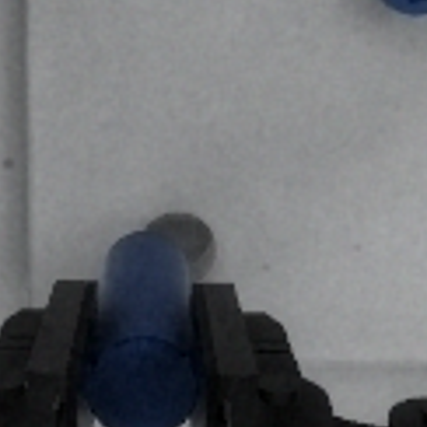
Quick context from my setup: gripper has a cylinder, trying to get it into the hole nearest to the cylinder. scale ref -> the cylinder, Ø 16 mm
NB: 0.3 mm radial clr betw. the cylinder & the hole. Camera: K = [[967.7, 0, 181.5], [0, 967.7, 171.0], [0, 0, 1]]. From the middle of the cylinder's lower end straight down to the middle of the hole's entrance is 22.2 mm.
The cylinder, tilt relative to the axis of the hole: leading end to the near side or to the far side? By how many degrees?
Near side, 1.0°
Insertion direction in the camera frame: [-0.04, -0.22, 0.97]
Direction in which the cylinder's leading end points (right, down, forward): [-0.03, -0.24, 0.97]
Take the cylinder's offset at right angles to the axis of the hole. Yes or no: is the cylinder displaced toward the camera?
Yes
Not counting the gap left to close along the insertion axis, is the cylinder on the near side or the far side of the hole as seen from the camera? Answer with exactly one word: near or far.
near
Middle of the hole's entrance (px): (177, 250)
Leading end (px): (145, 269)
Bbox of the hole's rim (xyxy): [138, 212, 215, 287]
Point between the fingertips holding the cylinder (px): (143, 355)
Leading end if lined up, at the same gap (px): (180, 285)
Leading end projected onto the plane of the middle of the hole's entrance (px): (145, 236)
